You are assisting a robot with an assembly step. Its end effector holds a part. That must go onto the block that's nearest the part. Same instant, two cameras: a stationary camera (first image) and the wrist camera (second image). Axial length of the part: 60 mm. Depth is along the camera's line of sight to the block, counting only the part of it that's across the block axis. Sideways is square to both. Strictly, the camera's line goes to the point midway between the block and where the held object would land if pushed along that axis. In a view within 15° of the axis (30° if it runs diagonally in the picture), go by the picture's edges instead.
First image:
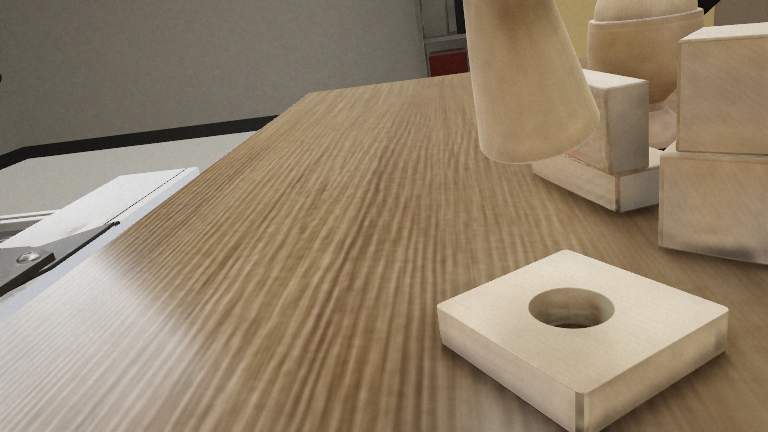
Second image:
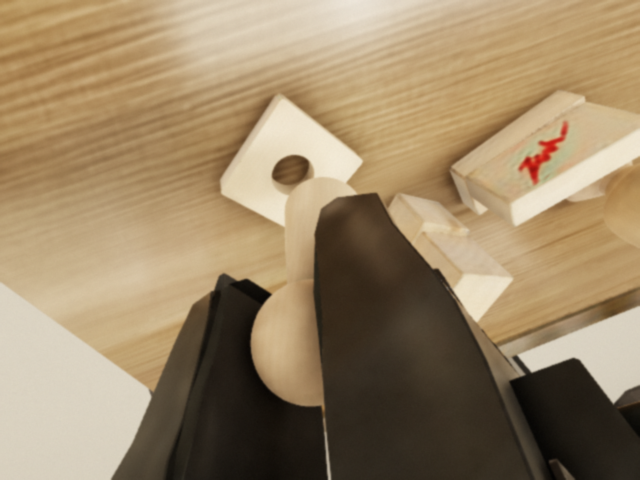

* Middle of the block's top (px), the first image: (572, 306)
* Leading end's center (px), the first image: (538, 130)
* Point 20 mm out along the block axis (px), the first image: (569, 223)
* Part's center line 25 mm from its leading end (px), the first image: (508, 14)
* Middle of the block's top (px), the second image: (293, 177)
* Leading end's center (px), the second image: (323, 214)
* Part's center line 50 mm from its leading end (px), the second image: (311, 338)
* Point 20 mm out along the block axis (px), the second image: (303, 200)
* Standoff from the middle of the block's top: 39.7 mm
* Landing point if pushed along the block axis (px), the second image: (298, 163)
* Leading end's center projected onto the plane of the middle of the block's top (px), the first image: (546, 300)
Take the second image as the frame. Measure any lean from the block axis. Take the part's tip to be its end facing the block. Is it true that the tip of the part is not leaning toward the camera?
Yes
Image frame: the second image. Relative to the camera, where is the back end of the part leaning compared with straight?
Toward the camera
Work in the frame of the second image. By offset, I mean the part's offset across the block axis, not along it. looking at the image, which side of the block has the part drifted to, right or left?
right
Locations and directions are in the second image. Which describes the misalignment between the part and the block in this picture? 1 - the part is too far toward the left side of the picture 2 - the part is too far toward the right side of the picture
2
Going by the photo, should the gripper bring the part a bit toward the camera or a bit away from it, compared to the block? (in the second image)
A bit away from the camera, 4.6 mm.
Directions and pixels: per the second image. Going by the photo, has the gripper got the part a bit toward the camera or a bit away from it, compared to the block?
A bit toward the camera, 4.6 mm.
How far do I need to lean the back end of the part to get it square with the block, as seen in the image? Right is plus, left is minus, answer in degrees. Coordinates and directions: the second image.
14°
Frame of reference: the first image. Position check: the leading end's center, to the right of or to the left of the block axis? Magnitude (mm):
Left, 5.5 mm
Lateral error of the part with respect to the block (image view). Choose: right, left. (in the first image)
Left
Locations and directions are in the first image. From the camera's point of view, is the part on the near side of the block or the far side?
The far side.
